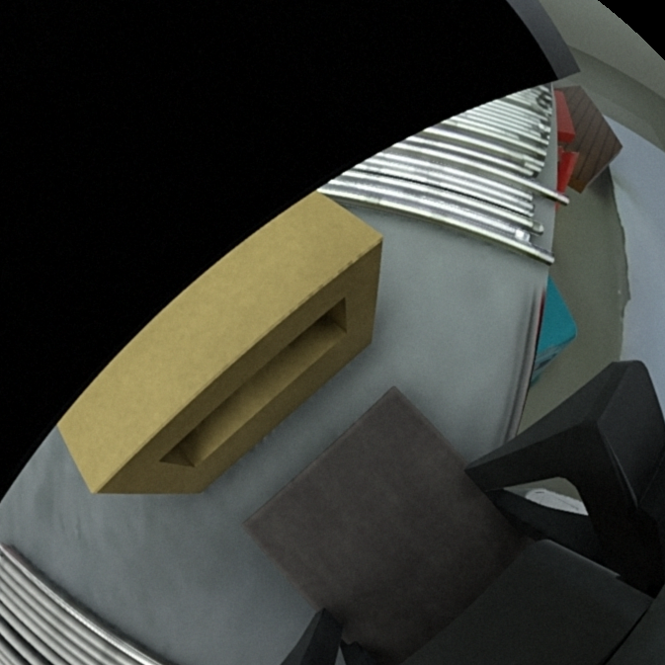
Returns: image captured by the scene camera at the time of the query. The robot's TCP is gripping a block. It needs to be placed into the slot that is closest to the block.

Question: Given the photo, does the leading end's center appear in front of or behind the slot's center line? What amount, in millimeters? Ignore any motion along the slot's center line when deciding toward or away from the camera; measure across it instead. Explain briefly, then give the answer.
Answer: Leading end at (321, 459), slot at (261, 390)
Gap along the axis ≈ 24.8 mm
Pushed straight in, it lands at (276, 408)
Its miss has a component of 23.6 px away from the viewer
Scale that way ≈ 0.95 px/mm
Offset = 23.6 / 0.95 = 24.8 mm
Final answer: 24.8 mm behind
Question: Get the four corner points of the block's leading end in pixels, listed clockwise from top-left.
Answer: (239, 525), (394, 384), (386, 402), (258, 519)
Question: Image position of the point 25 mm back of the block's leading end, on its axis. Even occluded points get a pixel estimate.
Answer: (368, 511)
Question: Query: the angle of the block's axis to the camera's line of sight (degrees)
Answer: 83
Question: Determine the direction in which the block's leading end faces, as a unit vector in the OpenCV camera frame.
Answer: [-0.65, -0.71, 0.28]
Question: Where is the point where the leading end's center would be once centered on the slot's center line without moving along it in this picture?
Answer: (315, 451)
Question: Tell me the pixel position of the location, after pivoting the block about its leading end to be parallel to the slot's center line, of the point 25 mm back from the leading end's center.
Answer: (367, 512)
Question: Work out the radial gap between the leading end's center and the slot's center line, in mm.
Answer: 24.9
